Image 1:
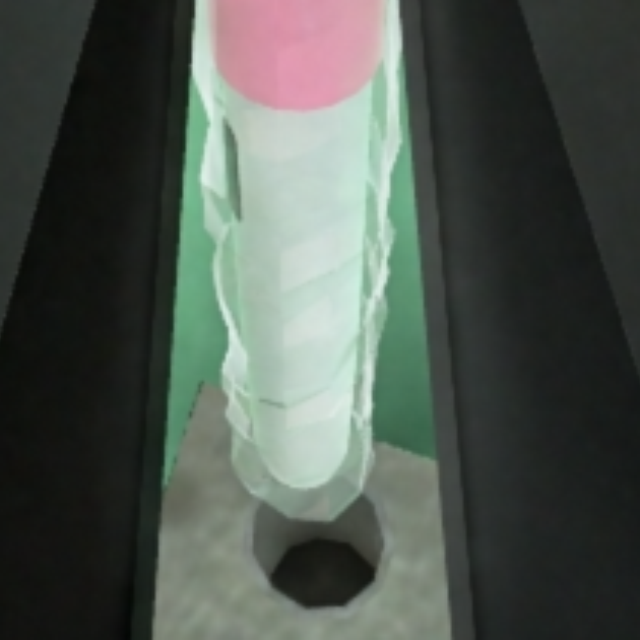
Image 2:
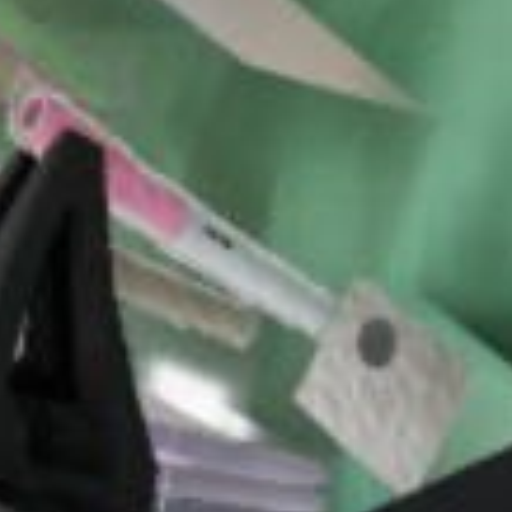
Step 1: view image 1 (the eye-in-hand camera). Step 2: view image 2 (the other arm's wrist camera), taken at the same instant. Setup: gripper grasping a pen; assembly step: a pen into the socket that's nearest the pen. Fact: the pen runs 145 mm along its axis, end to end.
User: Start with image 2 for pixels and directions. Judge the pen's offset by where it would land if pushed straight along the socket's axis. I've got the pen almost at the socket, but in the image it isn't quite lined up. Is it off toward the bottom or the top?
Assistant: top

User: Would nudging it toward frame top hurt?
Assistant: Yes

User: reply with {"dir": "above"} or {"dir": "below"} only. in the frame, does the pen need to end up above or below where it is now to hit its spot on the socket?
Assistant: {"dir": "below"}

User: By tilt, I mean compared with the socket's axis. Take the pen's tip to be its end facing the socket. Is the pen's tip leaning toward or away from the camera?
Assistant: It's leaning away from the camera.

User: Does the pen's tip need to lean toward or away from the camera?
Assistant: It needs to lean toward the camera.

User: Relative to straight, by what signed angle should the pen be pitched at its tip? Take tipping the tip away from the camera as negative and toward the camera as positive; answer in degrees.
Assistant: +2°

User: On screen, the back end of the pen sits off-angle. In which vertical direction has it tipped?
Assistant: Up

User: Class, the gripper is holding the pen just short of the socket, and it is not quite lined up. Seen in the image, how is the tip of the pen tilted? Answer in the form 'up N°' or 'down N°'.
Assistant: down 5°
